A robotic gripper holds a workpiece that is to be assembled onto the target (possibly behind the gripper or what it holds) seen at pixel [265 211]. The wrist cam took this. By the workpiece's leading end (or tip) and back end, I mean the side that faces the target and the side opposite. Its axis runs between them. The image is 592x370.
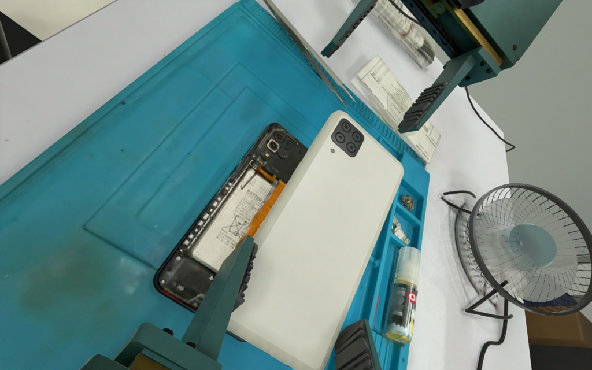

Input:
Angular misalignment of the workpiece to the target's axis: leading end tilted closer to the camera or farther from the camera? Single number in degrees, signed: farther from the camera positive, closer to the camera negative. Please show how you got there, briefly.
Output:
Leading end at (325, 225)
10 mm back along its center line: (333, 224)
If it were straight, that would be at (334, 222)
The difference has a component of 1.8 px closer to the camera
At about 1.12 px/mm, that's 1.8 / 1.12 = 1.6 mm
Its back end leans asin(1.6 / 10) = 9° that way, so its leading end points farther from the camera
Answer: 9
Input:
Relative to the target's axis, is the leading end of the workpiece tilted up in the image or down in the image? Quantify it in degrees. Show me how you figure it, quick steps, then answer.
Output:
Leading end at (325, 225)
10 mm back along its center line: (333, 224)
If it were straight, that would be at (334, 222)
The difference has a component of 1.3 px down in the image
At about 1.54 px/mm, that's 1.3 / 1.54 = 0.8 mm
Its back end leans asin(0.8 / 10) = 5° that way, so its leading end points up in the image
Answer: 5 degrees up
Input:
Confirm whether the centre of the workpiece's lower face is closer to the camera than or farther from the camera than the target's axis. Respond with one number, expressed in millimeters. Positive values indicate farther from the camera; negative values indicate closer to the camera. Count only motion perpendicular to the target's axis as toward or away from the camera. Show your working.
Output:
Leading end at (325, 225), target at (265, 211)
Gap along the axis ≈ 38.7 mm
Pushed straight on, it lands at (295, 237)
Its miss has a component of 15.2 px farther from the camera
Scale that way ≈ 1.08 px/mm
Offset = 15.2 / 1.08 = 14.1 mm
Answer: 14.1
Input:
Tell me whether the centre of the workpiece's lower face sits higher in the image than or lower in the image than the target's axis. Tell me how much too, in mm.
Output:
27.9 mm lower
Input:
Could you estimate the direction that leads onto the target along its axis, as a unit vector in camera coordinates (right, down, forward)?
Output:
[-0.54, 0.35, 0.77]
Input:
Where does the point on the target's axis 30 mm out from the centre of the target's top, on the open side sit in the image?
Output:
(285, 199)
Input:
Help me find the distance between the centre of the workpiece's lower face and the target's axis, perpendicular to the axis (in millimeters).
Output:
31.2
